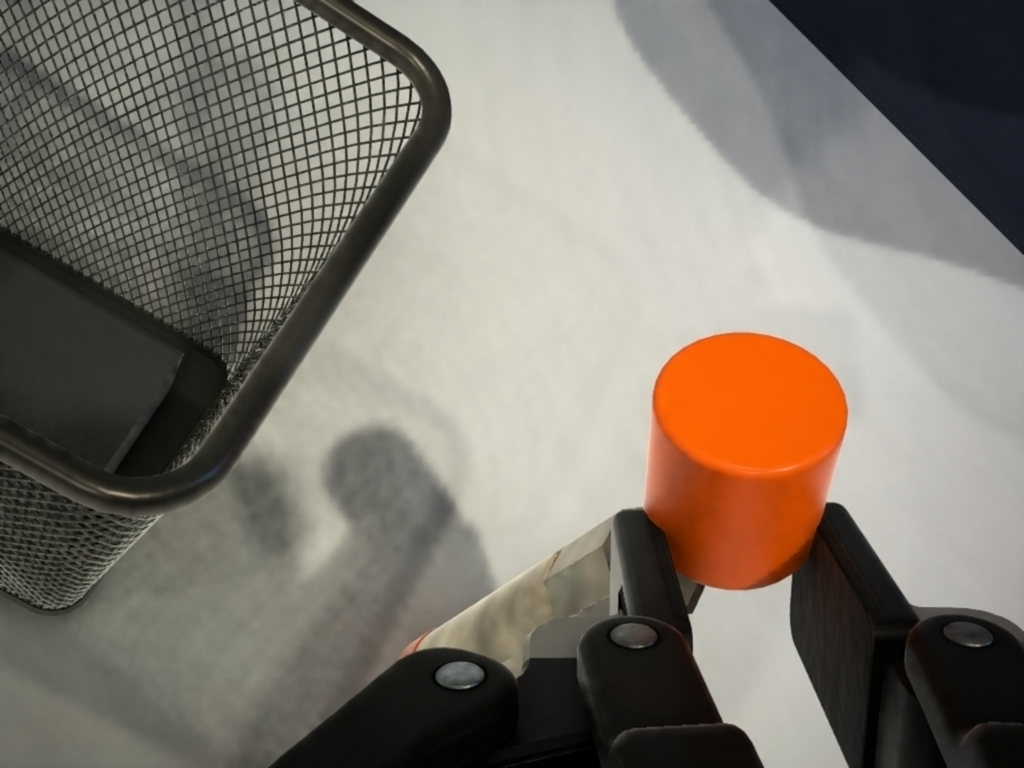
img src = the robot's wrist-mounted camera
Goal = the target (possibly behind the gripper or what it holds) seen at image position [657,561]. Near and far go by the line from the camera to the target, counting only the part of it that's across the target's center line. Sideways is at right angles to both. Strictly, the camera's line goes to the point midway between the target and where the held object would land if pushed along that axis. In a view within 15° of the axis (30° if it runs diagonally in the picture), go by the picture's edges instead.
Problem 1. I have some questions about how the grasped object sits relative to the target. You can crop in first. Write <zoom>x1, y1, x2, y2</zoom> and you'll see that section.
<zoom>550, 310, 990, 750</zoom>
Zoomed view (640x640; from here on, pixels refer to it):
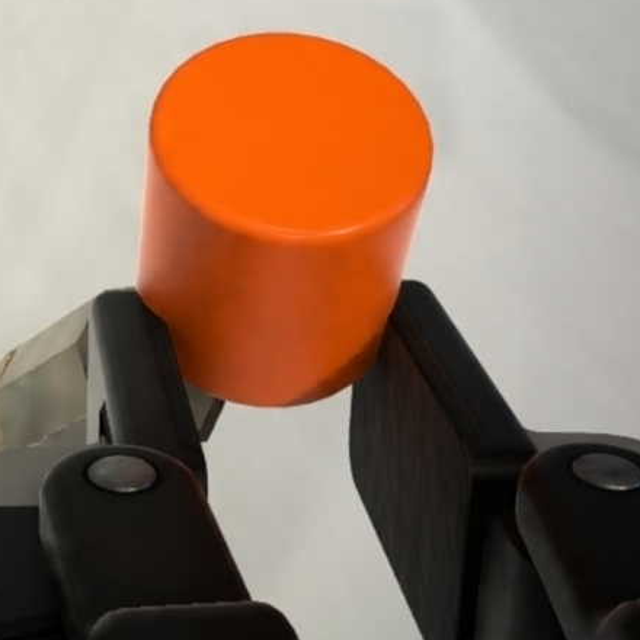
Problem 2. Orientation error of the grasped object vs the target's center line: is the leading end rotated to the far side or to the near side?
Far side
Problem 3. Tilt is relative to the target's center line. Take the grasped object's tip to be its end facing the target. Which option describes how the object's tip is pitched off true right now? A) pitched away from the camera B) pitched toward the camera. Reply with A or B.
A
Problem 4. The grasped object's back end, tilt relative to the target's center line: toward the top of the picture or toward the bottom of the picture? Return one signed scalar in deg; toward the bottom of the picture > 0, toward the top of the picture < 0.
-27
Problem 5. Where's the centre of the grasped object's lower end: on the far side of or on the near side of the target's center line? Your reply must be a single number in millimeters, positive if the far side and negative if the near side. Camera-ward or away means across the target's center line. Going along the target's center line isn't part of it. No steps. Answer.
-0.1
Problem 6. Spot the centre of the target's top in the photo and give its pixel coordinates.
(156, 365)
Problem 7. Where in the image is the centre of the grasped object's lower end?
(259, 306)
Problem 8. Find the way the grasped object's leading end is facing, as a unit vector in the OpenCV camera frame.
[0.03, 0.67, 0.74]
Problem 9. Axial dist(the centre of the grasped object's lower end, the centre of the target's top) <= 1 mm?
No
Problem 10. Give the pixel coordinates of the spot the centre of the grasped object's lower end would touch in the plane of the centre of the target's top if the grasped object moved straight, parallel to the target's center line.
(156, 365)
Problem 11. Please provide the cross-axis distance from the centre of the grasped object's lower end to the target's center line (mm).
0.1
